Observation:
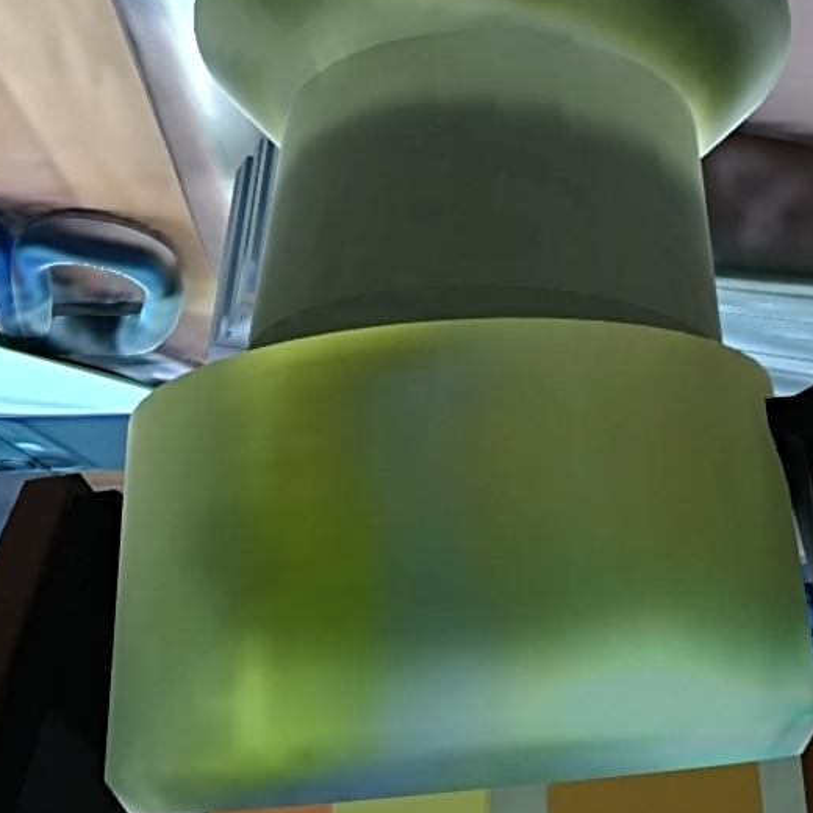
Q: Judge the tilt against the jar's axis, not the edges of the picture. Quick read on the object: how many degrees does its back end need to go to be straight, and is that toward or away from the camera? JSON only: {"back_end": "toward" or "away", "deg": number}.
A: {"back_end": "toward", "deg": 3}
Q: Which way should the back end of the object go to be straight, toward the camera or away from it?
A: Toward the camera, by 3°.
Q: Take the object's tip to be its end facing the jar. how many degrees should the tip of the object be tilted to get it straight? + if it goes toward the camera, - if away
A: -3°
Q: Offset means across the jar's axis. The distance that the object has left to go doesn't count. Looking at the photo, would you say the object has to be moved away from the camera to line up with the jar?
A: Yes
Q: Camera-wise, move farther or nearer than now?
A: Farther
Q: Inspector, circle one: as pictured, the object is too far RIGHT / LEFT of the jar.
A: Left
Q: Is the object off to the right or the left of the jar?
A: It's off to the left.
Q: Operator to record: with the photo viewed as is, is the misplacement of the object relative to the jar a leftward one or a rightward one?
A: Leftward
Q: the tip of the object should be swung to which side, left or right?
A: right
